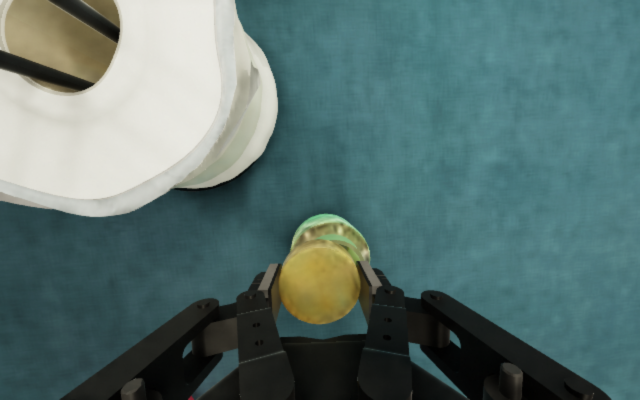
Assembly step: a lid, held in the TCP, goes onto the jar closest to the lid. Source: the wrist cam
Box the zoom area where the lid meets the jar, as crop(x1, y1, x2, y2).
crop(240, 160, 420, 340)
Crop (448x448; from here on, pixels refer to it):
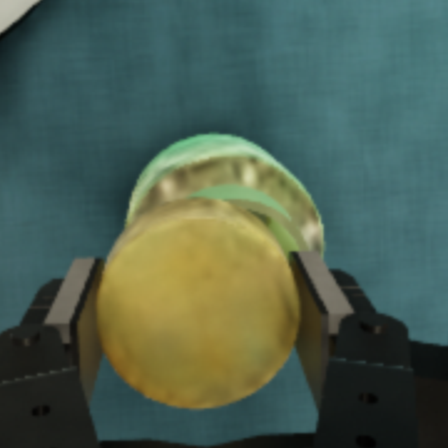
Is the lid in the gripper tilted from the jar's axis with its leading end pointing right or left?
right
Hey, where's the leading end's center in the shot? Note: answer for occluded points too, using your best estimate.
(196, 287)
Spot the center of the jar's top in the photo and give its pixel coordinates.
(233, 278)
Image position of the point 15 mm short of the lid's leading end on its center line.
(197, 317)
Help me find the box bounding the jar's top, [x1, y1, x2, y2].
[150, 199, 313, 354]
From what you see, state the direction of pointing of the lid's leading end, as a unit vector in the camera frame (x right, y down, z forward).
[-0.02, -0.15, 0.99]
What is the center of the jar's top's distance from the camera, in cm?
16.6 cm
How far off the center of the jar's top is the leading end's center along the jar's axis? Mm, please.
3.1 mm
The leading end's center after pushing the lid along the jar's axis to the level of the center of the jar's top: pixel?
(195, 282)
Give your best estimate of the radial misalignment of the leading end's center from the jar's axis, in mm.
9.6 mm
